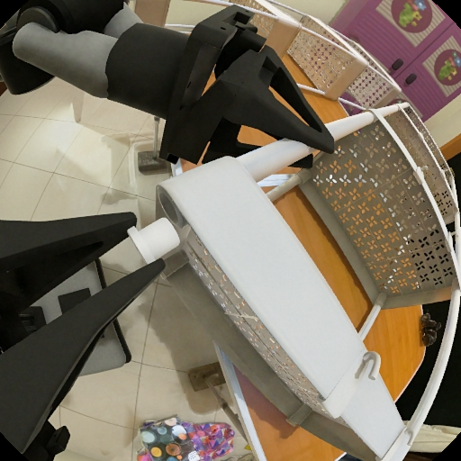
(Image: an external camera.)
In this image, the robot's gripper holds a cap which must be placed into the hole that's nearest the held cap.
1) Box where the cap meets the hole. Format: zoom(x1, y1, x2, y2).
zoom(110, 170, 220, 280)
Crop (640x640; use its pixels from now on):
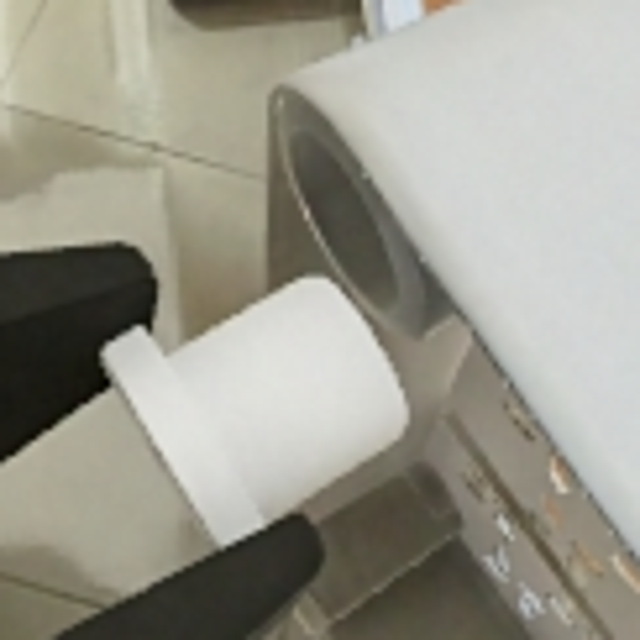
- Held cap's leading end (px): (361,351)
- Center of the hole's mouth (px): (343,221)
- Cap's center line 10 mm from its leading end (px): (239,426)
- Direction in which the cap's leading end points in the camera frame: [0.75, -0.50, 0.42]
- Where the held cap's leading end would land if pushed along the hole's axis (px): (392,332)

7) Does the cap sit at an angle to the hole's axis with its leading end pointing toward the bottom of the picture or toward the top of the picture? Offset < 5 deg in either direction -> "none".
none

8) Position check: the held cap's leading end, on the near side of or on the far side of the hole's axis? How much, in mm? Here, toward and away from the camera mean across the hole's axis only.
3.3 mm to the far side

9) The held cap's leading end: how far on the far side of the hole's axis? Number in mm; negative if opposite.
3.3

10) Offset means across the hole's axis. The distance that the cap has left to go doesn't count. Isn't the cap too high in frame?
No

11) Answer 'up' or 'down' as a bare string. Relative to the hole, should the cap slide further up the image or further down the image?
up

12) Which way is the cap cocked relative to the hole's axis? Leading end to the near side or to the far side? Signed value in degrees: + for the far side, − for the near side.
-1

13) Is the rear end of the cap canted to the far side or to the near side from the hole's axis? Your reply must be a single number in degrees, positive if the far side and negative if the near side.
1
